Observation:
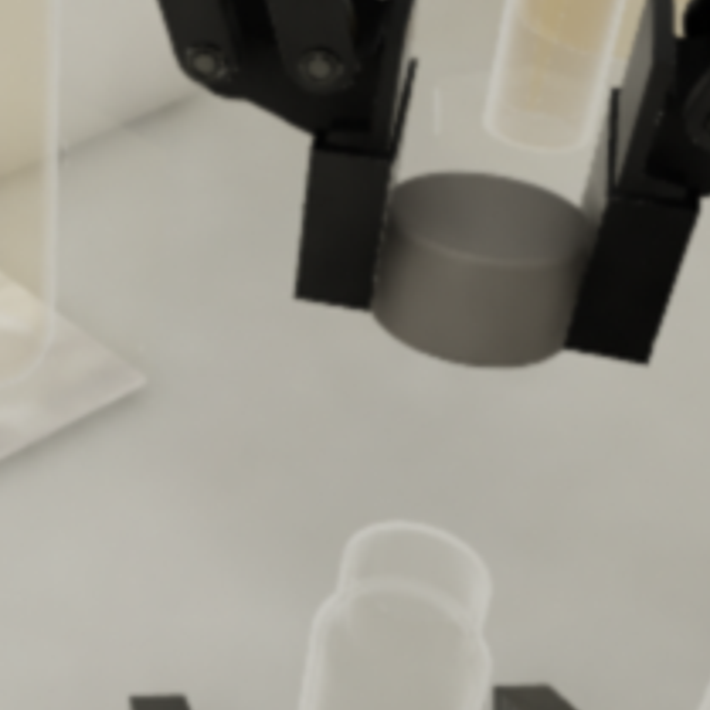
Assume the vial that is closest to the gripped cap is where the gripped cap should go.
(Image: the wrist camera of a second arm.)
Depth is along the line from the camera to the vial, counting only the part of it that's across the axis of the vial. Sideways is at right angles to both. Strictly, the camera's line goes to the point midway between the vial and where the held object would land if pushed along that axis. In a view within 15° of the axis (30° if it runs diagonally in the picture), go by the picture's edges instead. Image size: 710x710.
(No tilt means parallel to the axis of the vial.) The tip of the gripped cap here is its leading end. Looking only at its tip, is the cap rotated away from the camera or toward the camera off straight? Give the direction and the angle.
Toward the camera, 5°

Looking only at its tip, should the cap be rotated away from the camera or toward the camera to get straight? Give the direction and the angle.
Away from the camera, 5°

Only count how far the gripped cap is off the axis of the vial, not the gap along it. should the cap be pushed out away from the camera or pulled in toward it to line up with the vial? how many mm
pulled in toward the camera, 5.7 mm

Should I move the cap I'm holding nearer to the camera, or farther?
I should move it nearer.

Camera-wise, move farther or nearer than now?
Nearer
